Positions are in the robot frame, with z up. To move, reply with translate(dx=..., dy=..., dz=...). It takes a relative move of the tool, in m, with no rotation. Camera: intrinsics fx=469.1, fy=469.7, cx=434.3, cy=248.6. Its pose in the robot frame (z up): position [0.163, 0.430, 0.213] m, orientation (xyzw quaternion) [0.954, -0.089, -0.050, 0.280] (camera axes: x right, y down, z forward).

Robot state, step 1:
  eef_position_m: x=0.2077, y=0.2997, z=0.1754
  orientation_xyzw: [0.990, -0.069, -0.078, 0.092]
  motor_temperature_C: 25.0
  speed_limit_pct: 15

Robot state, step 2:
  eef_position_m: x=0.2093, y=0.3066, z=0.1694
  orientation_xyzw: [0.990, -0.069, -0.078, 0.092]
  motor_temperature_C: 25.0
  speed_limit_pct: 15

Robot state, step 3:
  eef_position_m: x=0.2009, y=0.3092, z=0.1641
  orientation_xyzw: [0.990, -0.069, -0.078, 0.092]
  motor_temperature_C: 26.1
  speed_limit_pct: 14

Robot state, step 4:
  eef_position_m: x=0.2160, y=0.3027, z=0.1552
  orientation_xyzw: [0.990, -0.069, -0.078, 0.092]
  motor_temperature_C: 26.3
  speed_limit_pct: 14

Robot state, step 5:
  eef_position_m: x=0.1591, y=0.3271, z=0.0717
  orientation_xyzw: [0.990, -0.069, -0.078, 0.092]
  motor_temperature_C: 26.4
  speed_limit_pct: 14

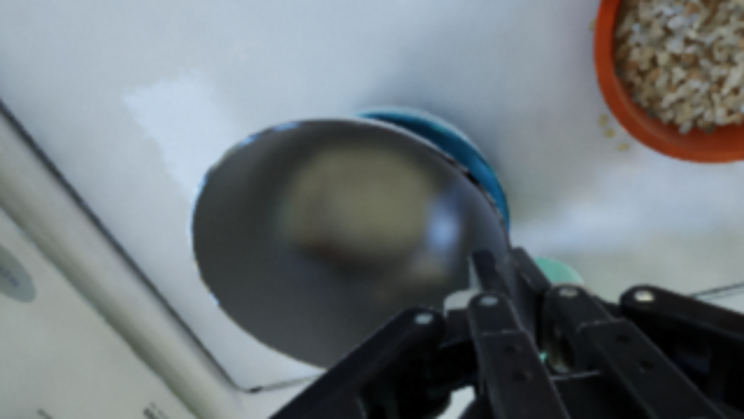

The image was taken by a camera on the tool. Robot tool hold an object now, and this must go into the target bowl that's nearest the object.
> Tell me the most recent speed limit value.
14%
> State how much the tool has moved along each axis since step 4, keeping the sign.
x=-0.0569, y=0.0244, z=-0.0835
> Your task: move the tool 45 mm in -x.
translate(dx=-0.0450, dy=0.0000, dz=0.0000)
